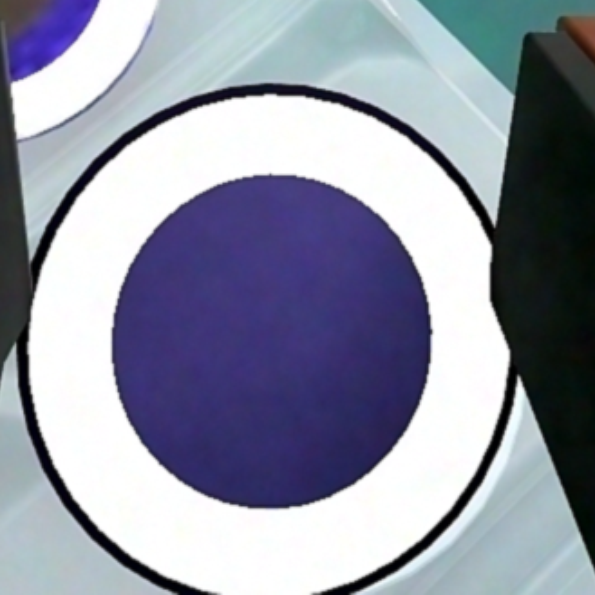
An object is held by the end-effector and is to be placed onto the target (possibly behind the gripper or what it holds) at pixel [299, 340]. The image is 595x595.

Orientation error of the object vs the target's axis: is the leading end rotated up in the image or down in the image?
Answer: Up

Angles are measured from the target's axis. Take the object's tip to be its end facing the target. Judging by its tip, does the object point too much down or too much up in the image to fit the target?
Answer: up

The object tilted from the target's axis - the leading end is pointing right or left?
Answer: Left

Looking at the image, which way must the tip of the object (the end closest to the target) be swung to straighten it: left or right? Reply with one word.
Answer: right

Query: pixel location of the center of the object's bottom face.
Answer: [272, 330]

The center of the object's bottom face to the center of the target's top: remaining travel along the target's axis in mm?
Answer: Unclear from nearly end-on: probably 11 to 22 mm. A look from the side would settle it.

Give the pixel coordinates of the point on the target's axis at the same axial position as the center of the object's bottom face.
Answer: [276, 332]

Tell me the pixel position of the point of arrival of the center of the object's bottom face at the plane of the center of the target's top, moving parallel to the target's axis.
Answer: [295, 338]
